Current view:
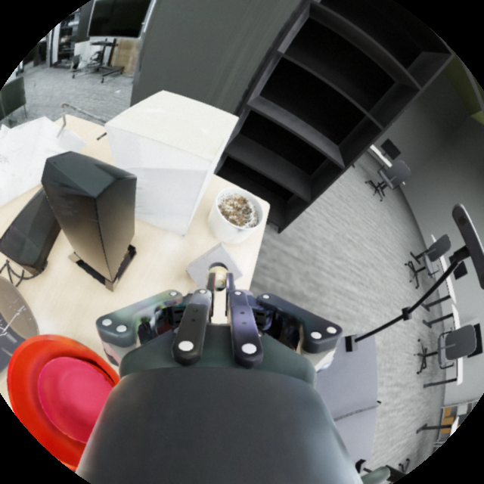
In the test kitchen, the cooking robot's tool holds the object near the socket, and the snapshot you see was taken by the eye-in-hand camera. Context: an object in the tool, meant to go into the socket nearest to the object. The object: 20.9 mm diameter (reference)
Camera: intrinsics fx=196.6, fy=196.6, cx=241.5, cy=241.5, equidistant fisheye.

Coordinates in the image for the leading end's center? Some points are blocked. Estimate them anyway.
(218, 277)
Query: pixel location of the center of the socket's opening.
(217, 272)
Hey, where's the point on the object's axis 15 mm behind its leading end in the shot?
(218, 282)
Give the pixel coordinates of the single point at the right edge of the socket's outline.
(228, 272)
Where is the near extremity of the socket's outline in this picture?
(218, 262)
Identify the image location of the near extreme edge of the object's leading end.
(218, 266)
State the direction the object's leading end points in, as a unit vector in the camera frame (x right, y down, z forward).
[-0.12, -0.11, 0.99]
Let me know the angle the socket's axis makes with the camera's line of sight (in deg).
16
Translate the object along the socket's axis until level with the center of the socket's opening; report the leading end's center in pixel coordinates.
(218, 266)
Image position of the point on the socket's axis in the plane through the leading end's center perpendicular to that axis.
(217, 284)
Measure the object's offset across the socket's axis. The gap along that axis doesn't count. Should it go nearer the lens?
No
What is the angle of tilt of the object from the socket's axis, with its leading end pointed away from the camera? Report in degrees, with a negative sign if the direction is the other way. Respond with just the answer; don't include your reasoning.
1
